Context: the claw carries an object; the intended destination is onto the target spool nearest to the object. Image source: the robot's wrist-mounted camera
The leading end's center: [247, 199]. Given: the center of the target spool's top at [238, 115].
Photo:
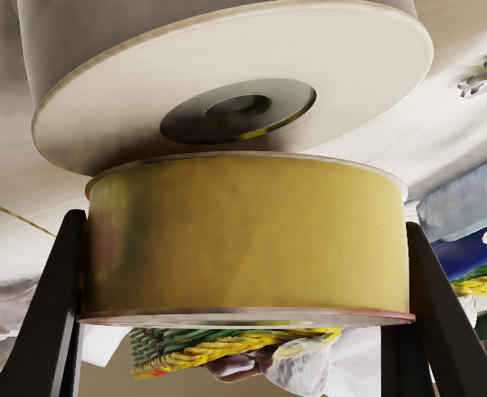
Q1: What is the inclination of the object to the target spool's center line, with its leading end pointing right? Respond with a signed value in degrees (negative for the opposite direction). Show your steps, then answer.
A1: Leading end at [247, 199]
20 mm back along its center line: [247, 291]
If it were straight, that would be at [268, 289]
The difference has a component of 21.3 px left
At about 4.72 px/mm, that's 21.3 / 4.72 = 4.5 mm
Its back end leans asin(4.5 / 20) = 13° that way, so its leading end points right
=> +13
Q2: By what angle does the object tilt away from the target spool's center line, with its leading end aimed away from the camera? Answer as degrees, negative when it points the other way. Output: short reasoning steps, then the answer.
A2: If it were straight, the object would be seen about 77° from end-on
It's seen about 76° from end-on
Its back end leans 77 - 76 = 1° towards the camera, so its leading end points away from the camera
=> +1
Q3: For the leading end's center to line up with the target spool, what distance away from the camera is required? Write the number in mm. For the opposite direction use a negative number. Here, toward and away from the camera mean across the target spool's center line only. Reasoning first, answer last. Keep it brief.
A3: Leading end at [247, 199], target spool at [238, 115]
Gap along the axis ≈ 8.4 mm
Pushed straight on, it lands at [239, 164]
Its miss has a component of 46.9 px away from the camera
Scale that way ≈ 1.56 px/mm
Offset = 46.9 / 1.56 = 30.1 mm
=> -30.1
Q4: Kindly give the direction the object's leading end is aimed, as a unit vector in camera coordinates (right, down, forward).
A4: [0.00, -0.97, 0.24]
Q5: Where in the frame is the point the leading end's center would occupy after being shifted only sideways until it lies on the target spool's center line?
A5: [249, 159]
